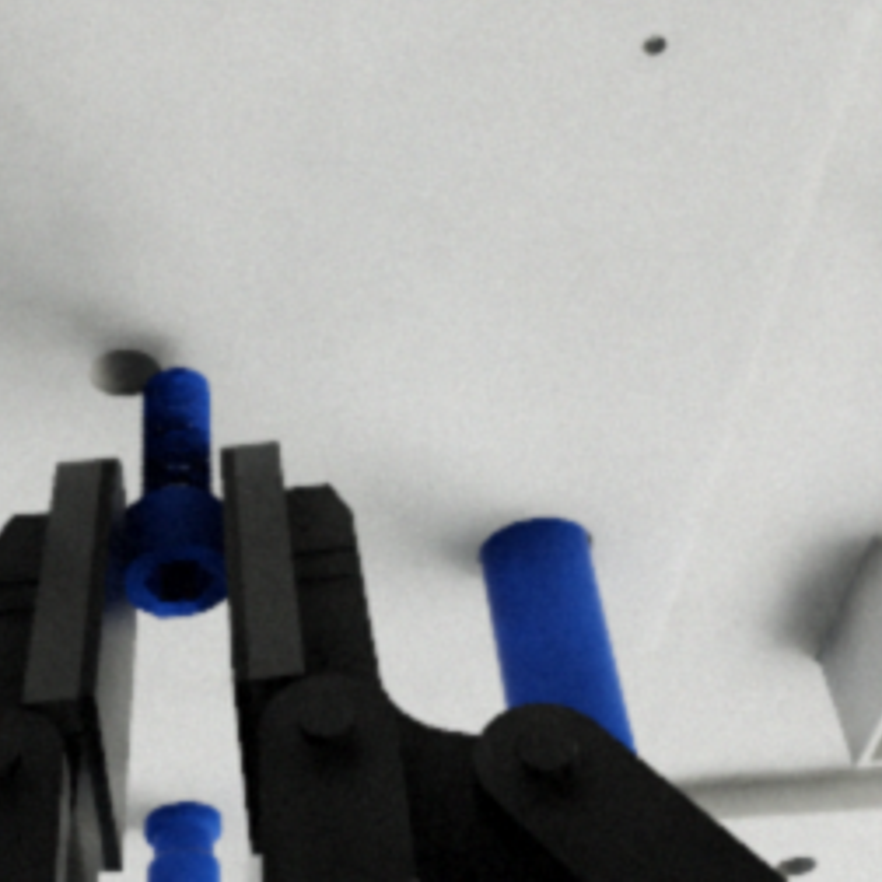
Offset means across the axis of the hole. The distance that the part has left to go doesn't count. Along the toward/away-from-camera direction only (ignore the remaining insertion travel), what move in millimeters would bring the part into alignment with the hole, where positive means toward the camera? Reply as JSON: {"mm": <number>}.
{"mm": -2.2}
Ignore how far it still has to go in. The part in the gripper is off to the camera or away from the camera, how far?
To the camera, 2.2 mm.
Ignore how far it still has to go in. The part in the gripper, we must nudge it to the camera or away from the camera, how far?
Away from the camera, 2.2 mm.
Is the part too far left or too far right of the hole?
right
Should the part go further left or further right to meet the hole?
left
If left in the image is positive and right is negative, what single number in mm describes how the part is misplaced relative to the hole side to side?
-6.4 mm
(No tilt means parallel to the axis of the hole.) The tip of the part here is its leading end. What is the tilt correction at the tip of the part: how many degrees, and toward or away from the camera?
5° toward the camera
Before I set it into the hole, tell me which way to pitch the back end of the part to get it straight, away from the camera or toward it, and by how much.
Away from the camera by 5°
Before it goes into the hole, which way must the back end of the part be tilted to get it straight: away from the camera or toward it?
The back end must be tilted 5° away from the camera.
